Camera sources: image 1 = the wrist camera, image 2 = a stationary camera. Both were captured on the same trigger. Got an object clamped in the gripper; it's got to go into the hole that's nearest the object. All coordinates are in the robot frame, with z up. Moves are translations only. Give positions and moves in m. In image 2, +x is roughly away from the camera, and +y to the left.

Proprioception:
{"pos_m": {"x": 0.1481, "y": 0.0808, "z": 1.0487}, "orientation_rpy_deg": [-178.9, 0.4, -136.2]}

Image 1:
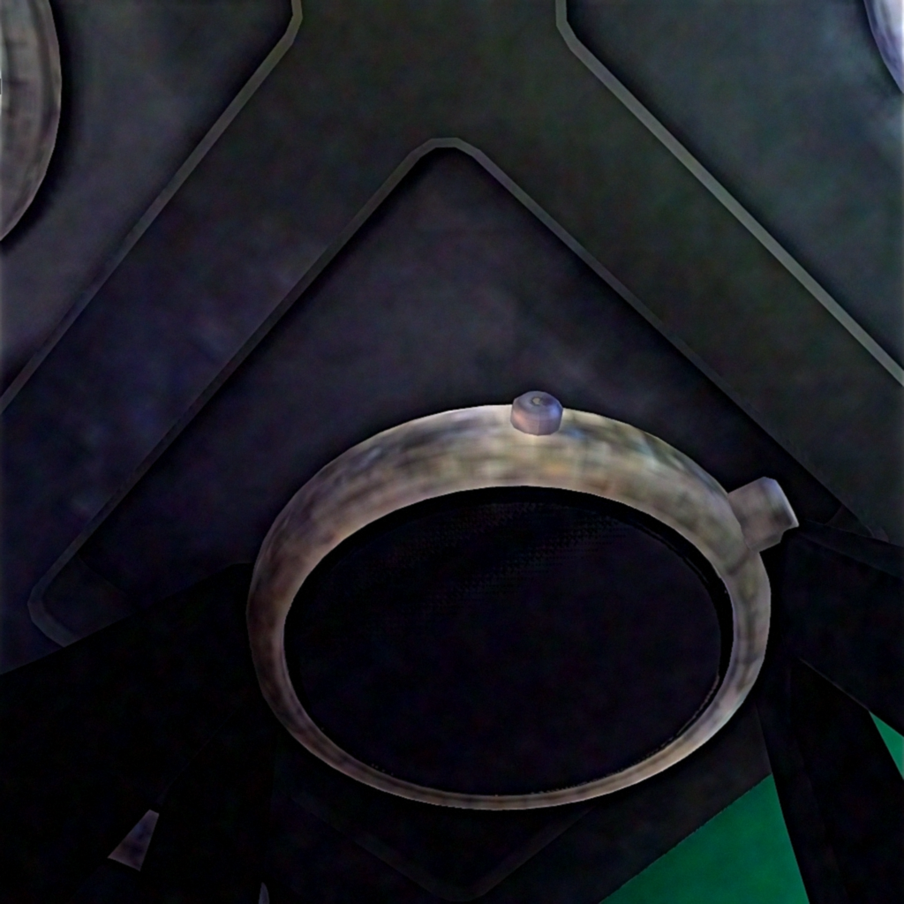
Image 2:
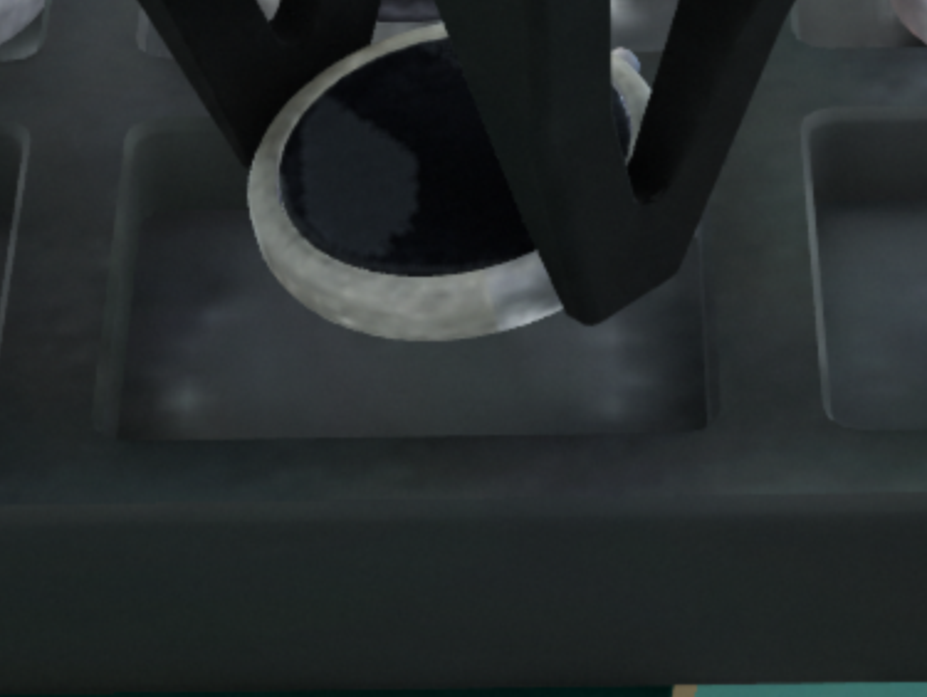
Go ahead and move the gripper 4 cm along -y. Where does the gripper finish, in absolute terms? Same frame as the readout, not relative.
{"x": 0.1481, "y": 0.0408, "z": 1.0487}
